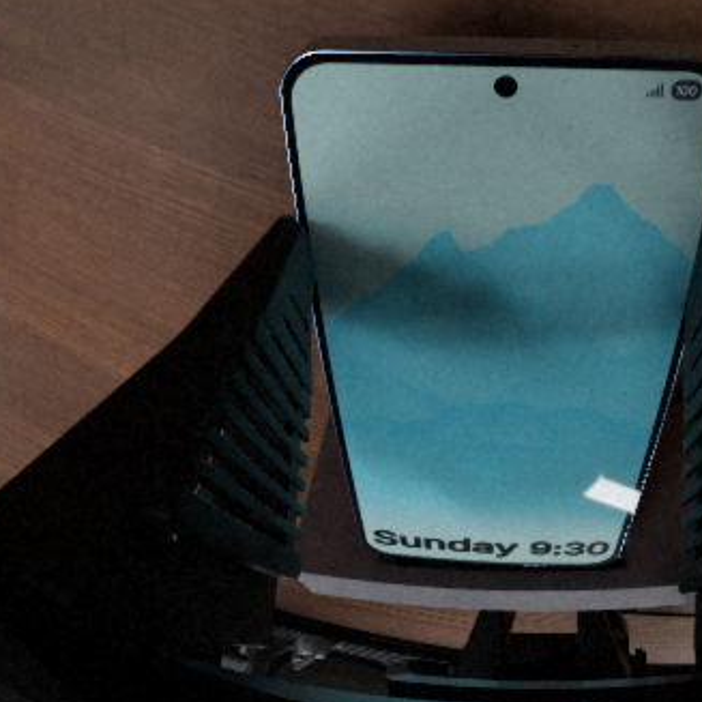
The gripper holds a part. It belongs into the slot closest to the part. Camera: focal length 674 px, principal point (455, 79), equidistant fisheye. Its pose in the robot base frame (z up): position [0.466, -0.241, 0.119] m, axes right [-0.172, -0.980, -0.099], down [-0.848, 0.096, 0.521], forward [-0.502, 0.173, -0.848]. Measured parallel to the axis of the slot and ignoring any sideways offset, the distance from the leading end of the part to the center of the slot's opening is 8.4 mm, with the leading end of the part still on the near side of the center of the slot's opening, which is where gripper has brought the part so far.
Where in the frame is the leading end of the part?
(489, 554)
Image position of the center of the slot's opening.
(500, 555)
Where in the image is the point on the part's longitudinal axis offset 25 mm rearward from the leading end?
(491, 510)
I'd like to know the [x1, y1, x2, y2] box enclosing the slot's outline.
[376, 534, 629, 569]
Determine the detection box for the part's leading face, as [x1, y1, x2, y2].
[374, 533, 603, 567]
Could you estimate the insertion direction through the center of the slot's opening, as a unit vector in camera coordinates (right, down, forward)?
[0.17, 0.85, 0.50]
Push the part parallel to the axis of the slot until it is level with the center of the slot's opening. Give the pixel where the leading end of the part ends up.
(492, 562)
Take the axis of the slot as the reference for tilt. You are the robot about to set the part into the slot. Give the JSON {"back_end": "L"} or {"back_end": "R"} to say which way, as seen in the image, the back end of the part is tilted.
{"back_end": "R"}
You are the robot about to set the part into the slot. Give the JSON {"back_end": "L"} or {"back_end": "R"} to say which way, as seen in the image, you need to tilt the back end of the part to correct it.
{"back_end": "L"}
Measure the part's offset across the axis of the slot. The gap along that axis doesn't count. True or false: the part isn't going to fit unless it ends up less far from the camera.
False
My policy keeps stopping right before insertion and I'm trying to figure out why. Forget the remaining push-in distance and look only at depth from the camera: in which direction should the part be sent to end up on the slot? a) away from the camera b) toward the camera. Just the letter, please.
a
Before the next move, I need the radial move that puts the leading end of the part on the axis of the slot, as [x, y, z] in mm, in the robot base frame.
[0.0, -2.2, -2.3]
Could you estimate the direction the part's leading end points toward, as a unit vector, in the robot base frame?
[-0.97, 0.14, 0.17]
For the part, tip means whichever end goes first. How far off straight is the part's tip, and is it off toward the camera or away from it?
5.7°, toward the camera
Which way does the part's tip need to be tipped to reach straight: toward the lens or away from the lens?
Away from the lens, by 5.7°.
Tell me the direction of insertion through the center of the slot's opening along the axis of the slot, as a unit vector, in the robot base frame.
[-1.00, 0.00, 0.00]
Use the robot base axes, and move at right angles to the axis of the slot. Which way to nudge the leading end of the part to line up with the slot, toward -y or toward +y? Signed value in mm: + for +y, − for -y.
-2.2
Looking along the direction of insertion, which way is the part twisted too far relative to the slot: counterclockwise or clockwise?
counterclockwise
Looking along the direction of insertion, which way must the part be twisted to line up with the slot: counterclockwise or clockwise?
clockwise
